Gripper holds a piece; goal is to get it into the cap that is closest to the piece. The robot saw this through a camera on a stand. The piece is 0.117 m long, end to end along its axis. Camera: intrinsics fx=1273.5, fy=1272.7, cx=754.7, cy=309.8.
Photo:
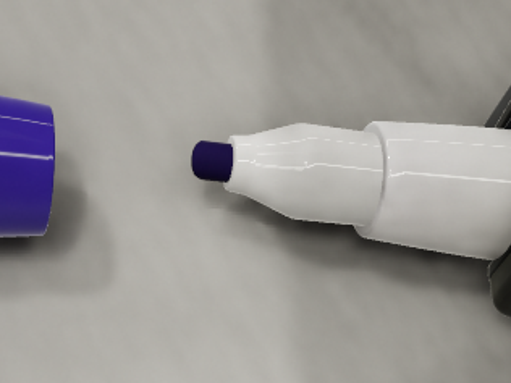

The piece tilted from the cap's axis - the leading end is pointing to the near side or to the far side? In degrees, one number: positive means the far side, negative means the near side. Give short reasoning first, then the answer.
Leading end at [189, 158]
30 mm back along its center line: [432, 186]
If it were straight, that would be at [432, 181]
The difference has a component of 0.5 px to the near side
At about 2.76 px/mm, that's 0.5 / 2.76 = 0.2 mm
Its back end leans asin(0.2 / 30) = 0° that way
So: 0
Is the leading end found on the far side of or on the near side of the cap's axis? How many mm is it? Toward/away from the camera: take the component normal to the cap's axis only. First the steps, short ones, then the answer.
Leading end at [189, 158], cap at [46, 170]
Gap along the axis ≈ 15.0 mm
Pushed straight in, it lands at [45, 144]
Its miss has a component of 2.0 px to the far side
Scale that way ≈ 1.06 px/mm
Offset = 2.0 / 1.06 = 1.9 mm
So: Far side, 1.9 mm
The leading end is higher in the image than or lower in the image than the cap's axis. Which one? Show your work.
Leading end at [189, 158], cap at [46, 170]
Gap along the axis ≈ 15.0 mm
Pushed straight in, it lands at [45, 144]
Its miss has a component of 26.3 px toward the top of the picture
Scale that way ≈ 8.99 px/mm
Offset = 26.3 / 8.99 = 2.9 mm
So: Higher
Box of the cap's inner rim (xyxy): [39, 114, 54, 226]
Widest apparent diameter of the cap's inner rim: 112 px
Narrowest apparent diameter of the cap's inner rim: 13 px
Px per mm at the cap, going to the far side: 1.1
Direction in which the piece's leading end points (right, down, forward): [-0.82, -0.06, -0.57]
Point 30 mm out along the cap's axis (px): [320, 194]
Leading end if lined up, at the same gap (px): [190, 183]
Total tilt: 1 deg
